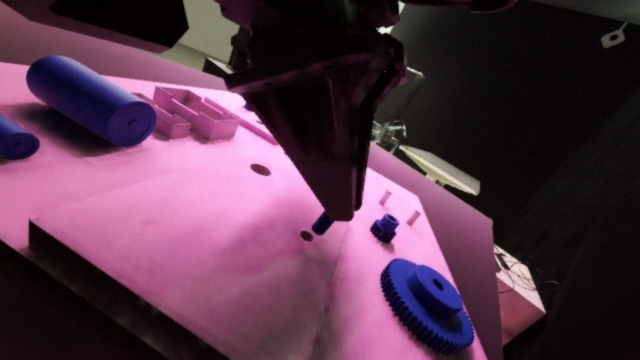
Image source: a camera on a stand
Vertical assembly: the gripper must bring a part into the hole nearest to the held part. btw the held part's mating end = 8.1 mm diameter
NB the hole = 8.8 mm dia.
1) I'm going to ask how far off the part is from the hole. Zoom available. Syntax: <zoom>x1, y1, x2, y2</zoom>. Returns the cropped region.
<zoom>250, 200, 350, 300</zoom>
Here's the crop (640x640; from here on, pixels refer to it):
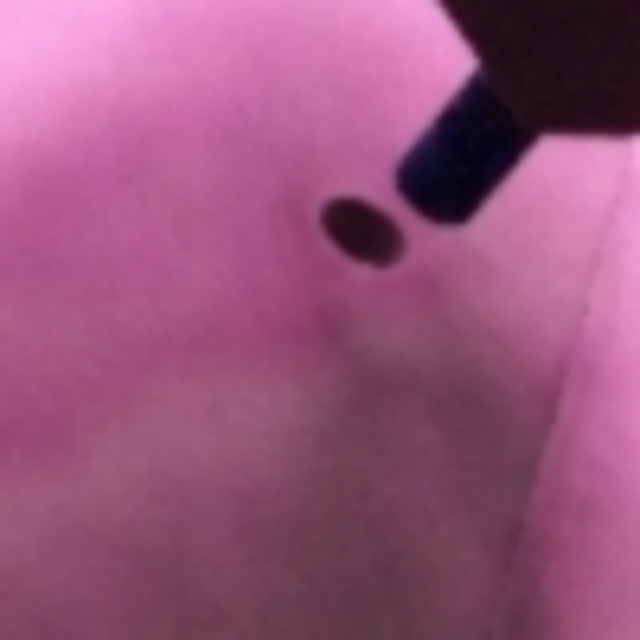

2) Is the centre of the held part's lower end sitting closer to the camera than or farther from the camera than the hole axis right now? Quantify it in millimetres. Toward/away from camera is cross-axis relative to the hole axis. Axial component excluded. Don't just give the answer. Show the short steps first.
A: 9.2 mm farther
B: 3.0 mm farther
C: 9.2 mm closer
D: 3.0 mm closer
Leading end at (432, 193), hole at (365, 231)
Gap along the axis ≈ 9.3 mm
Pushed straight in, it lands at (386, 267)
Its miss has a component of 19.1 px closer to the camera
Scale that way ≈ 6.29 px/mm
Offset = 19.1 / 6.29 = 3.0 mm
So: D
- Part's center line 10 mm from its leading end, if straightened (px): (483, 109)
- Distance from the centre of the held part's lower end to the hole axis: 4.6 mm
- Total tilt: 8 degrees
